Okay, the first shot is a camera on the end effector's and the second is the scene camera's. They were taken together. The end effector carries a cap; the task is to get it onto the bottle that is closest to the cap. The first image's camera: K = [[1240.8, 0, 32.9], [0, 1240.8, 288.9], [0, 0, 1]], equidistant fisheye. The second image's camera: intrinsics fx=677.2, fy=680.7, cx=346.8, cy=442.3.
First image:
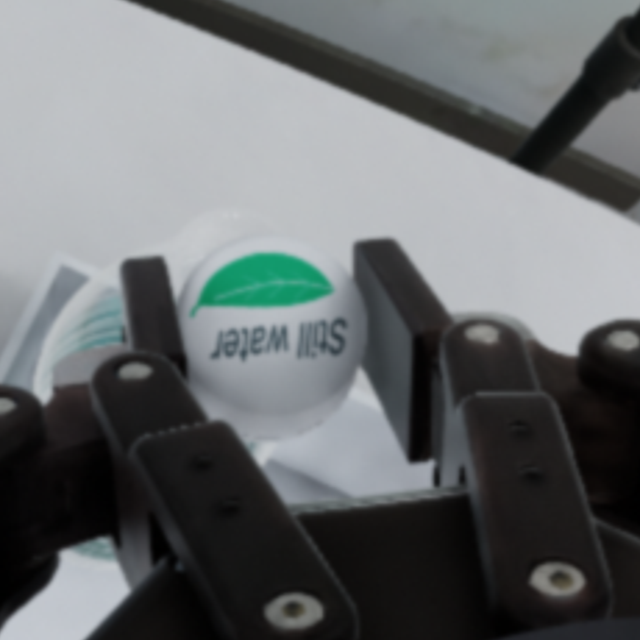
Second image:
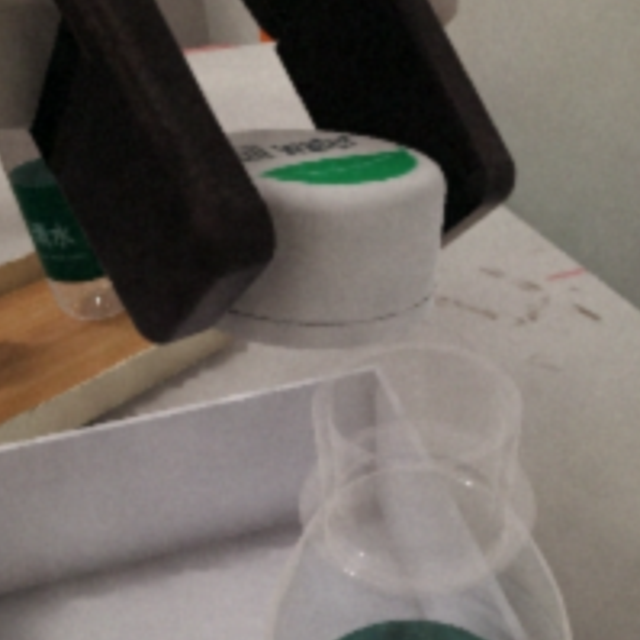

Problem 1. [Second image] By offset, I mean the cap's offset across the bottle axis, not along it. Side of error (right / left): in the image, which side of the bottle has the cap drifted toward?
Left
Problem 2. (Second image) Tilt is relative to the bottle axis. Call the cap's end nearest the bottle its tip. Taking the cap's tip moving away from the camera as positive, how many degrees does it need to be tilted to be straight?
6°
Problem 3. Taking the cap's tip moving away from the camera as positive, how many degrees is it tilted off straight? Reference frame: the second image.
-6°
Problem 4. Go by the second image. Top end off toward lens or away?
away
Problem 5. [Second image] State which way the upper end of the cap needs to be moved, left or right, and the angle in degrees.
Left, 8 degrees
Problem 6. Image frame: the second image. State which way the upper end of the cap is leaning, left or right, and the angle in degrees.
Right, 8 degrees
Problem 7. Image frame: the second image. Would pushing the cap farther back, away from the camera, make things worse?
Yes
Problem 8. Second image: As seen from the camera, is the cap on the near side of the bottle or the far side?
far
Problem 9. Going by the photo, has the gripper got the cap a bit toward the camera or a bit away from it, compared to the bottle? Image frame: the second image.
A bit away from the camera, 13.4 mm.
